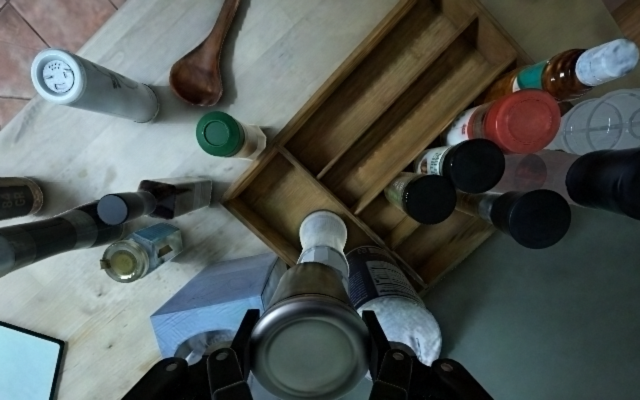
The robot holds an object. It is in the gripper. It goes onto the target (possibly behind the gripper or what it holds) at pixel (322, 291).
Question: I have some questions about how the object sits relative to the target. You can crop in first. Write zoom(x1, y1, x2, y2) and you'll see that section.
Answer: zoom(200, 210, 390, 400)
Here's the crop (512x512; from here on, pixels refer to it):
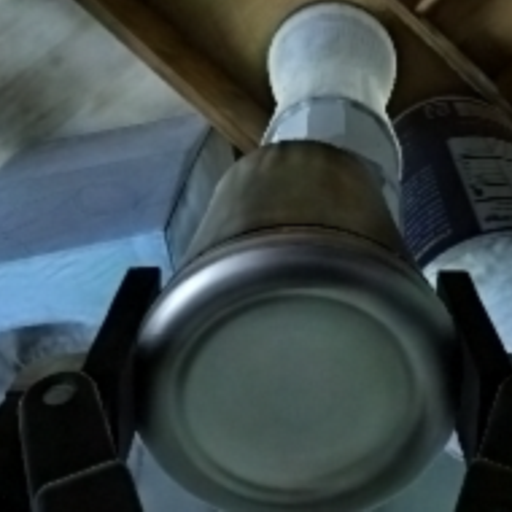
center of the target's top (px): [328, 218]
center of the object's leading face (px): [298, 219]
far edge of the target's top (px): [324, 289]
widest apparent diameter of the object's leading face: 178 px
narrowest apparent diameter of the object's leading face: 158 px
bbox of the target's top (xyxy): [253, 146, 404, 289]
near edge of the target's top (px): [333, 146]
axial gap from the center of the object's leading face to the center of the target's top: 4.6 mm
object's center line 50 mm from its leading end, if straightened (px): [285, 339]
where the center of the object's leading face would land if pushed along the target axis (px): [299, 210]
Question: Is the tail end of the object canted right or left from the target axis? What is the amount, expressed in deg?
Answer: right, 3°
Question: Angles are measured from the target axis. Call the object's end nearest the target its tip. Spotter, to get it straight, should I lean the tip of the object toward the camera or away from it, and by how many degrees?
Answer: Away from the camera, 4°
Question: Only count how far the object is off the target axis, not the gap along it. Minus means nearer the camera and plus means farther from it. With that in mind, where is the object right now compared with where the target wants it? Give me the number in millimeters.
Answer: -1.8 mm
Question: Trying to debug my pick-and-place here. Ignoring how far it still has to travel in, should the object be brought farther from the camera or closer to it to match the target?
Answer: Farther
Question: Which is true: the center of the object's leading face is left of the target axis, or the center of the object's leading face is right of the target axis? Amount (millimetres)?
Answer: left, 8.3 mm
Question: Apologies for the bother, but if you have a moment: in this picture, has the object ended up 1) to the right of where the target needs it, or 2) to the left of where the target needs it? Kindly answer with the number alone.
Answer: 2
